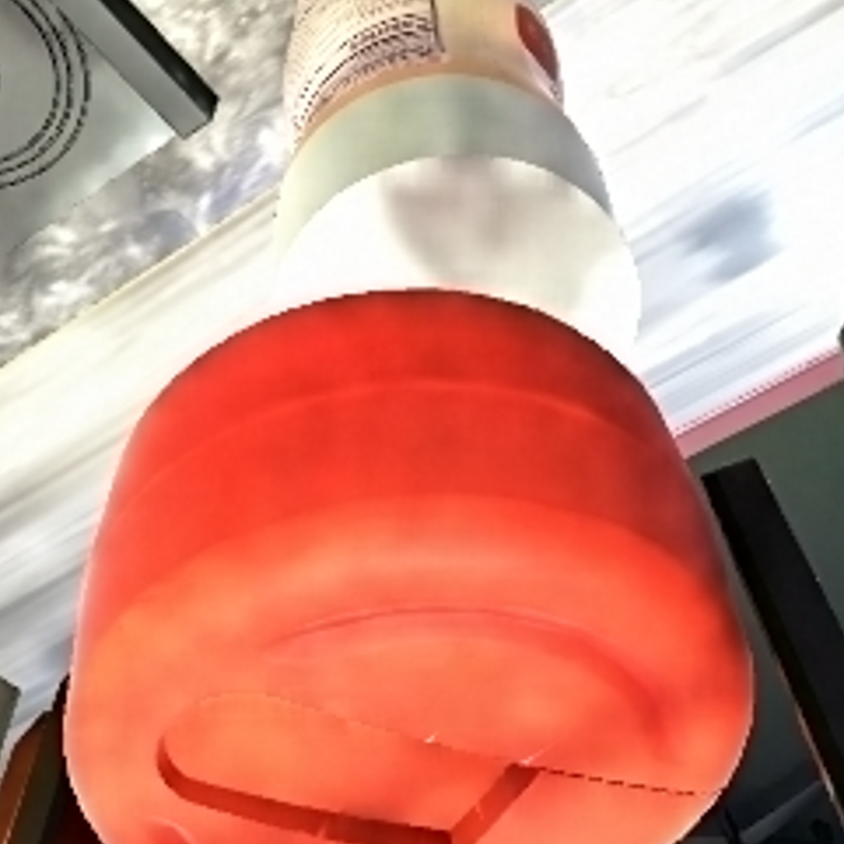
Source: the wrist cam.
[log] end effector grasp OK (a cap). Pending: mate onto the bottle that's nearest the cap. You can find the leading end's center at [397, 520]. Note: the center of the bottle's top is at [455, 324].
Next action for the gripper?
Shift the cap 10.8 mm right and 6.9 mm away from the camera. Then slide it straight on.
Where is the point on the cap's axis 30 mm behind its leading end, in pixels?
[410, 761]
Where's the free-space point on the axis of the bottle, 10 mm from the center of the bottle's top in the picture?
[460, 362]
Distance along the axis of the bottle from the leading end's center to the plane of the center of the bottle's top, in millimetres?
46.9 mm
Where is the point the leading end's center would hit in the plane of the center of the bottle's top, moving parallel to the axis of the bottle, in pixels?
[391, 297]
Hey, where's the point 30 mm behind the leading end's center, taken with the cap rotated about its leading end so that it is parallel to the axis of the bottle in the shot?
[404, 761]
